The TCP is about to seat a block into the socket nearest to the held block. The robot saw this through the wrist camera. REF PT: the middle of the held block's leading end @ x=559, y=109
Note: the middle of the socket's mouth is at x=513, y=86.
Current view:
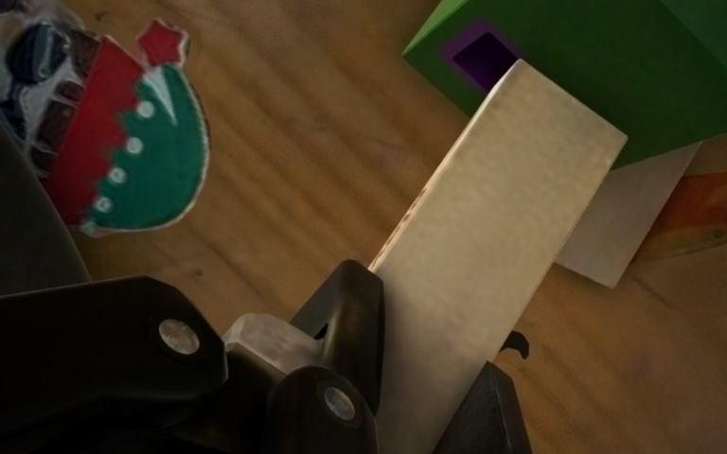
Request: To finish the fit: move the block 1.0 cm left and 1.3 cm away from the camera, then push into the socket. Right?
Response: Not yet. Tilt the block's tail end 5.3 degrees toward the camera, pivoting on its leading end. Turn it 11.5 degrees clockwise, as seen from its tail end. Then make that move, and push it straight in.

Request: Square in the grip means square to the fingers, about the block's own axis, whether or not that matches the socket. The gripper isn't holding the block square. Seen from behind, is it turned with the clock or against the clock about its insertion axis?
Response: It's turned against the clock.

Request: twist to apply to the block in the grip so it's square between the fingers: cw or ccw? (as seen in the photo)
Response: cw
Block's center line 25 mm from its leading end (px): x=493, y=210
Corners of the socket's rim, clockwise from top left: x=451, y=58, x=488, y=30, x=579, y=116, x=536, y=136
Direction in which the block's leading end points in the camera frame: [0.56, -0.79, 0.27]
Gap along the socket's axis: 0.9 cm
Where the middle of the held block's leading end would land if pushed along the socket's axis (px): x=578, y=78
